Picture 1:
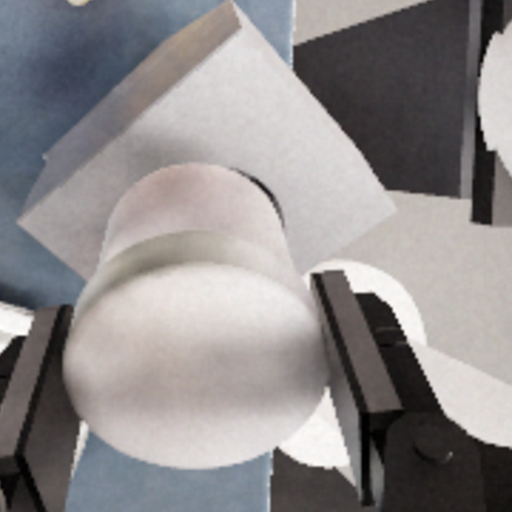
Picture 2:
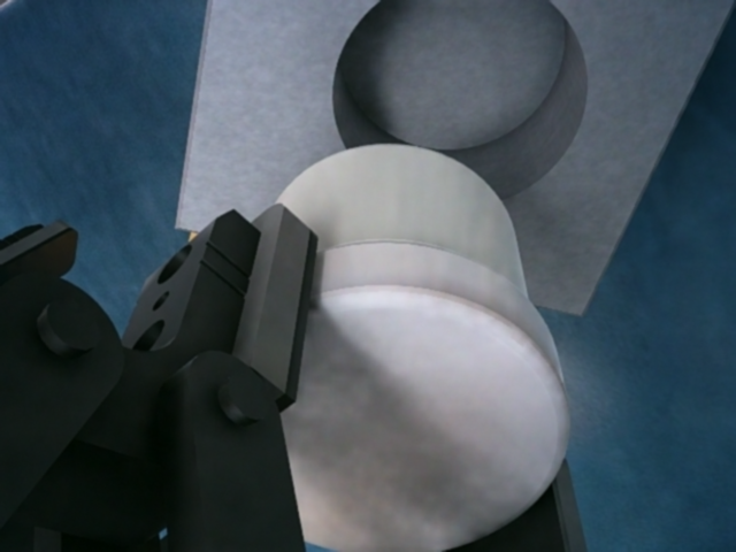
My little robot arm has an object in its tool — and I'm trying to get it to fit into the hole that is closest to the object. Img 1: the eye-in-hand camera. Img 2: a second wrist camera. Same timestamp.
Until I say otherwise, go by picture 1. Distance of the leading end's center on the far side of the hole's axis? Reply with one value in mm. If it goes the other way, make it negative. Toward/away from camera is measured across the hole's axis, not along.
-21
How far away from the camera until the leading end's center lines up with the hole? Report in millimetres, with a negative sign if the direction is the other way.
21
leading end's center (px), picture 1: (194, 237)
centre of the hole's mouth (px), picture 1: (208, 233)
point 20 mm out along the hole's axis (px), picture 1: (210, 268)
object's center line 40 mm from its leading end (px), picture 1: (196, 344)
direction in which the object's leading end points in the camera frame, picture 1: [-0.02, -0.40, 0.91]
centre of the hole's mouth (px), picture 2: (459, 99)
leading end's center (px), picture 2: (388, 252)
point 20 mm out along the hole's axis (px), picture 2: (465, 142)
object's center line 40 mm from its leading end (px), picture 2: (386, 397)
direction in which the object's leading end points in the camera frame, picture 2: [0.03, -0.57, 0.82]
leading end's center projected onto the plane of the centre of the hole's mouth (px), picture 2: (389, 167)
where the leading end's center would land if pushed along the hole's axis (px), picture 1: (193, 179)
